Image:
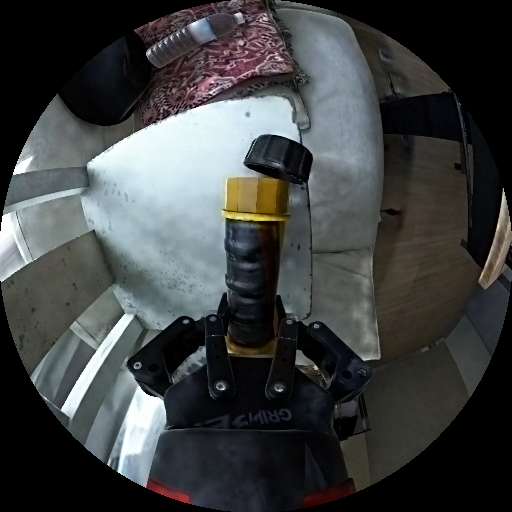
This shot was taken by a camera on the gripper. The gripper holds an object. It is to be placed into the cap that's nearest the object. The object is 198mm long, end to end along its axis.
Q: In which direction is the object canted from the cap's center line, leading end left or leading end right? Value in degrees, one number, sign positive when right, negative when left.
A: -15
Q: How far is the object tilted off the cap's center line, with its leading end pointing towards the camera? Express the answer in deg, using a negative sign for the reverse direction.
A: 0
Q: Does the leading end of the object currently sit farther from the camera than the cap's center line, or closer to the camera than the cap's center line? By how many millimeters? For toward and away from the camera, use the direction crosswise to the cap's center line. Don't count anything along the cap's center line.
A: Unclear from this view: probably between 21 mm closer and 3 mm farther. I'd look again from closer, or from another side.
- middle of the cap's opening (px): [274, 174]
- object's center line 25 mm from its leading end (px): [256, 214]
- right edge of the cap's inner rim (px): [303, 184]
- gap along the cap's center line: 10 mm
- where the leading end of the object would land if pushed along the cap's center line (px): [262, 167]
